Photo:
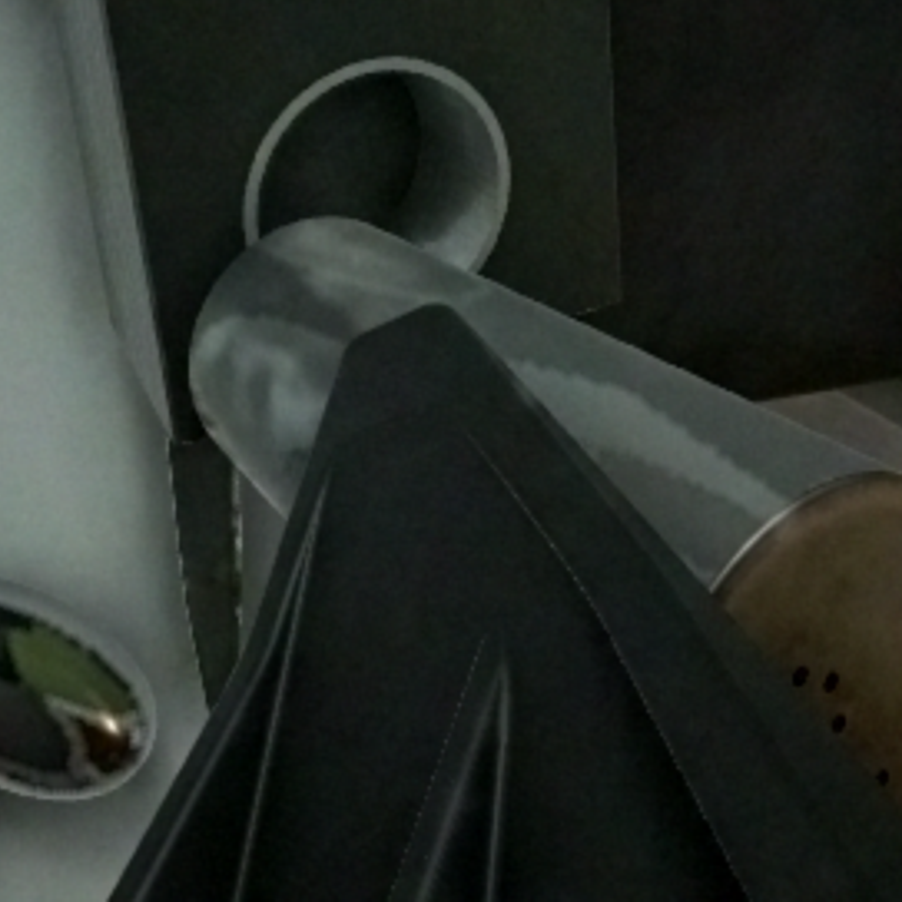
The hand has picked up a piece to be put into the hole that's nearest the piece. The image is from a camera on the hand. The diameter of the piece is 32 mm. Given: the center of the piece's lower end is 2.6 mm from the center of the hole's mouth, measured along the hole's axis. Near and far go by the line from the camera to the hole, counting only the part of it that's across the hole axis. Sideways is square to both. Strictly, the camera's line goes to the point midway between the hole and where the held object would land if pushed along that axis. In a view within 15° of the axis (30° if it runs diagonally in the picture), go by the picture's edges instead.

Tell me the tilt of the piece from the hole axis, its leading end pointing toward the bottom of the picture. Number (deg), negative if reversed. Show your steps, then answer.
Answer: Leading end at [317, 346]
50 mm back along its center line: [561, 525]
If it were straight, that would be at [528, 584]
The difference has a component of 66.6 px toward the top of the picture
At about 12.21 px/mm, that's 66.6 / 12.21 = 5.5 mm
Its tail end leans asin(5.5 / 50) = 6° that way, so its leading end points toward the bottom of the picture
=> 6
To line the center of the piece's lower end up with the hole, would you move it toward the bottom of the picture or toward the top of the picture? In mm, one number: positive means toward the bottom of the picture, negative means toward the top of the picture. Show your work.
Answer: Leading end at [317, 346], hole at [384, 199]
Gap along the axis ≈ 2.6 mm
Pushed straight in, it lands at [310, 338]
Its miss has a component of 152.5 px toward the bottom of the picture
Scale that way ≈ 8.2 px/mm
Offset = 152.5 / 8.2 = 18.6 mm
=> -18.6
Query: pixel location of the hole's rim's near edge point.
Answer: [296, 114]
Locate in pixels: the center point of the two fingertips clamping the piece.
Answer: [530, 393]
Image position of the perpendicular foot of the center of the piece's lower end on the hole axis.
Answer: [392, 205]
